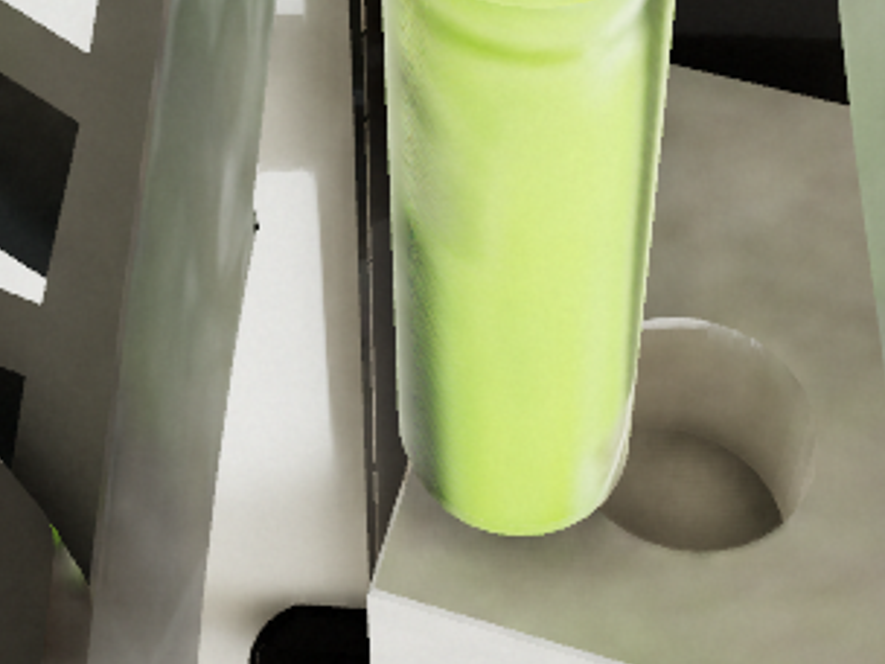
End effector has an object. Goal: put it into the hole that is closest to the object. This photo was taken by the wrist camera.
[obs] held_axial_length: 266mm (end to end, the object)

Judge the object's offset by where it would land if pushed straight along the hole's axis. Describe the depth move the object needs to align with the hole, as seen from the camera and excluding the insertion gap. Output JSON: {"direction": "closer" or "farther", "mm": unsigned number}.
{"direction": "farther", "mm": 5}
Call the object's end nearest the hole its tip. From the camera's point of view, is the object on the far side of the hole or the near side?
The near side
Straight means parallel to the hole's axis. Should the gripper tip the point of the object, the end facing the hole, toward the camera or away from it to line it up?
Away from it
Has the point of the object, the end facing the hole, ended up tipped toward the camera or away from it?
Toward the camera
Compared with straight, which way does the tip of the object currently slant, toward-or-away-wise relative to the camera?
Toward the camera
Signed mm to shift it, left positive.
-14 mm
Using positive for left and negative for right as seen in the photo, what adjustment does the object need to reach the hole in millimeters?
-14 mm
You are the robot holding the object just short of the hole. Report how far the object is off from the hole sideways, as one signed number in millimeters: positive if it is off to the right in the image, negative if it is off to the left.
-14 mm
